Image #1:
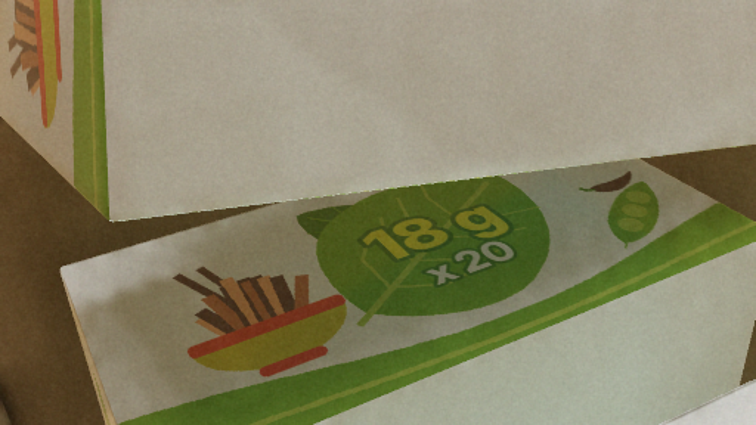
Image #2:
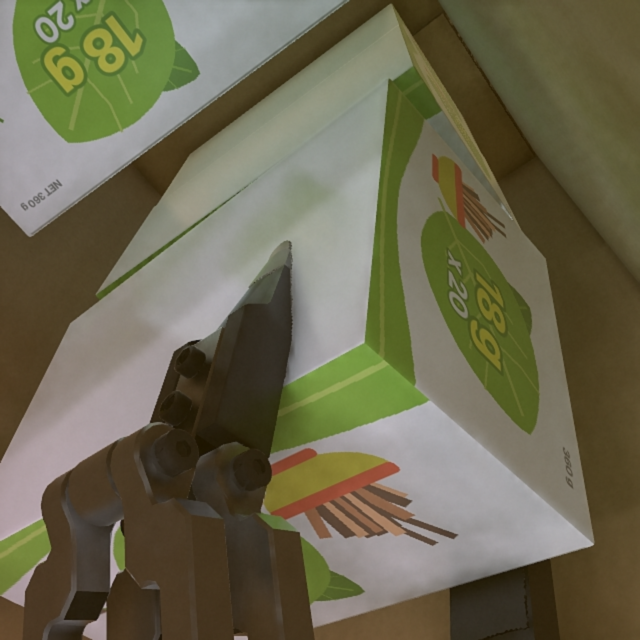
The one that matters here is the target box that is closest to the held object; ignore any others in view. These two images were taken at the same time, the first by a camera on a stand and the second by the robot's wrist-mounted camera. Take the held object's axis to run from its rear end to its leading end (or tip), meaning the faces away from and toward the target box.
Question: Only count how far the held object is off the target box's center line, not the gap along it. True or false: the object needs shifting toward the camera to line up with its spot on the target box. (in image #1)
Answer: False
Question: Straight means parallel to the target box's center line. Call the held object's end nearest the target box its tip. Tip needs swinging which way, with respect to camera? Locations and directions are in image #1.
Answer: Away from the camera.
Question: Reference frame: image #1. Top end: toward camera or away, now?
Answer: away
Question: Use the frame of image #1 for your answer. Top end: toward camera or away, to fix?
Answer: toward
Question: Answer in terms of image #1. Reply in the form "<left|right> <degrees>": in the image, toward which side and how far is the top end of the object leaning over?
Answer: right 6
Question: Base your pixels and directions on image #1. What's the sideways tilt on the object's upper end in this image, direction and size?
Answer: Right, 6°
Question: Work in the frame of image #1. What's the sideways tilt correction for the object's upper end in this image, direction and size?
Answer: Left, 6°
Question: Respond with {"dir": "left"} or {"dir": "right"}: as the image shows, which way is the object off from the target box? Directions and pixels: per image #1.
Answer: {"dir": "right"}
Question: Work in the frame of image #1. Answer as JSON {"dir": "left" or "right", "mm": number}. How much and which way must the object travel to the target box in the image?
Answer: {"dir": "left", "mm": 2}
